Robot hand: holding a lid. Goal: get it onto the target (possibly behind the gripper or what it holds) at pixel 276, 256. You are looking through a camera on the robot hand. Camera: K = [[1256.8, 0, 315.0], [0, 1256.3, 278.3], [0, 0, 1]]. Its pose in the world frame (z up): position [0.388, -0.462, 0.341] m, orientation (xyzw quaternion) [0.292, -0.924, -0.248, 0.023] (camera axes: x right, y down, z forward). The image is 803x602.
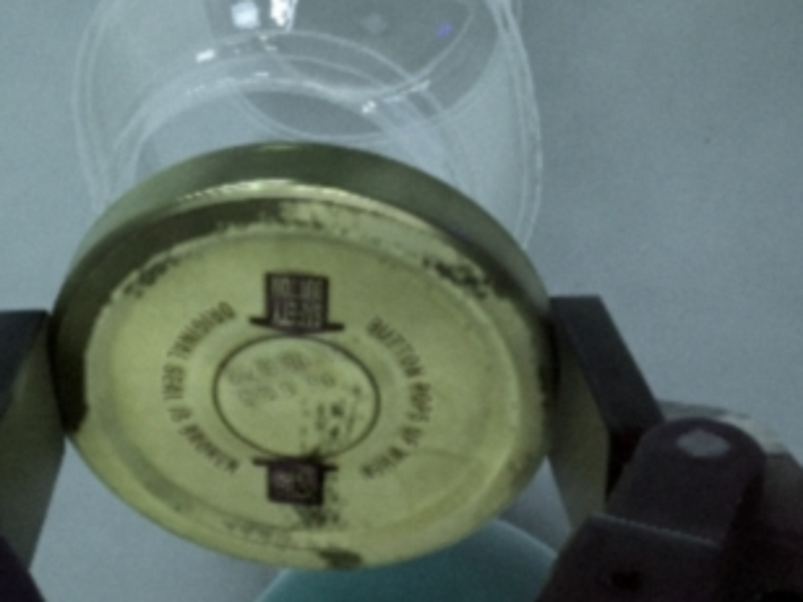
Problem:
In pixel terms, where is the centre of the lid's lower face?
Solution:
[305, 355]
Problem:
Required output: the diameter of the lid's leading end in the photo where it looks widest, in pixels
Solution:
500 px
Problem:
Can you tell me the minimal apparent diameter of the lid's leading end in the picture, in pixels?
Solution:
381 px
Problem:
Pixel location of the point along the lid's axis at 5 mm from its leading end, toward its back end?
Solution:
[302, 379]
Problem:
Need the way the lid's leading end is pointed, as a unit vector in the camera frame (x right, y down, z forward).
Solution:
[0.10, -0.60, 0.80]
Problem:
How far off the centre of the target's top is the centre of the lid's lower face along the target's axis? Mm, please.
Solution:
26.6 mm
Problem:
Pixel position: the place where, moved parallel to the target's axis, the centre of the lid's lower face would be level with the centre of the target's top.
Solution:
[324, 263]
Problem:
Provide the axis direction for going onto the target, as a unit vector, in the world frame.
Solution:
[0.00, 0.00, -1.00]
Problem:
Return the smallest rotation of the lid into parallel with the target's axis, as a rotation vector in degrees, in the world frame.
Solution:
[7, 5, 0]
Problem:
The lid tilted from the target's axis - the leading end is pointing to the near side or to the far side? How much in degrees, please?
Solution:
Near side, 8.4°
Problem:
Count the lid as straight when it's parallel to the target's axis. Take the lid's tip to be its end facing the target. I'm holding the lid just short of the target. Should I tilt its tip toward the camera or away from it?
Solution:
Away from the camera.
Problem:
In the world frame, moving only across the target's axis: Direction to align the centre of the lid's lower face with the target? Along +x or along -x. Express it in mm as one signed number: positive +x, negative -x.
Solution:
+6.6
